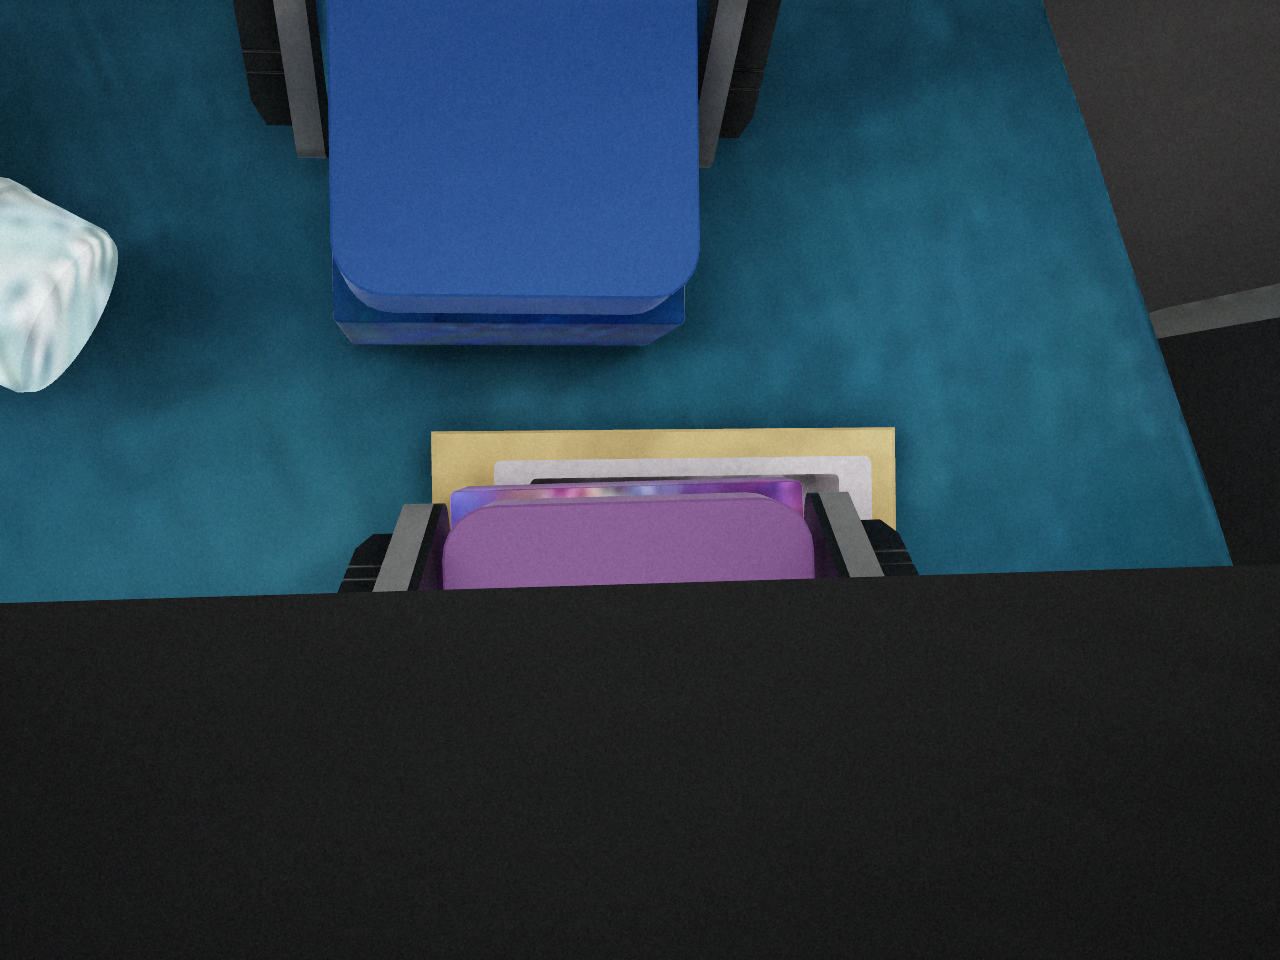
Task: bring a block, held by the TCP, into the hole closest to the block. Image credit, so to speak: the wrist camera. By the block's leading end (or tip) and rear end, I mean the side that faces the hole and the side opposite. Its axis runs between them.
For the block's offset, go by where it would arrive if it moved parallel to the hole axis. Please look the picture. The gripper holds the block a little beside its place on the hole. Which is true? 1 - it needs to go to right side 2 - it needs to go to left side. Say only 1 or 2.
1

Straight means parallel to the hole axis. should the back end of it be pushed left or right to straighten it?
right

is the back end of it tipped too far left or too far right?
left
